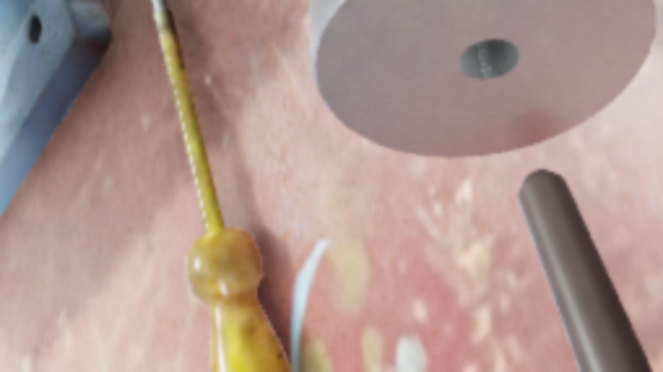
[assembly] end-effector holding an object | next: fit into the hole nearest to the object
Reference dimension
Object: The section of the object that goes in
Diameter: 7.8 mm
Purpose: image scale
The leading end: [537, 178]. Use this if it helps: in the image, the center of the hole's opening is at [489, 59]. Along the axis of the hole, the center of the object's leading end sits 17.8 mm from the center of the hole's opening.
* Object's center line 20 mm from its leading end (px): [592, 316]
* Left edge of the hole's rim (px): [458, 66]
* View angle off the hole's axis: 51°
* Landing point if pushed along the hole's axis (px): [512, 73]
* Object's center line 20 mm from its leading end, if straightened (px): [571, 325]
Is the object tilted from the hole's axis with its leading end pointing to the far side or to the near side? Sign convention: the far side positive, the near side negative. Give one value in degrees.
2
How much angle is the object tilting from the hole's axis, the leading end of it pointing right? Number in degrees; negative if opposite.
-8
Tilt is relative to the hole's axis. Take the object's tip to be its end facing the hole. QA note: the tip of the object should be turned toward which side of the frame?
Right
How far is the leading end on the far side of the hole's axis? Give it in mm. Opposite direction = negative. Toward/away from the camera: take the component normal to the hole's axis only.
4.3
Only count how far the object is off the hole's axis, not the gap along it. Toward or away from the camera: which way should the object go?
Toward the camera
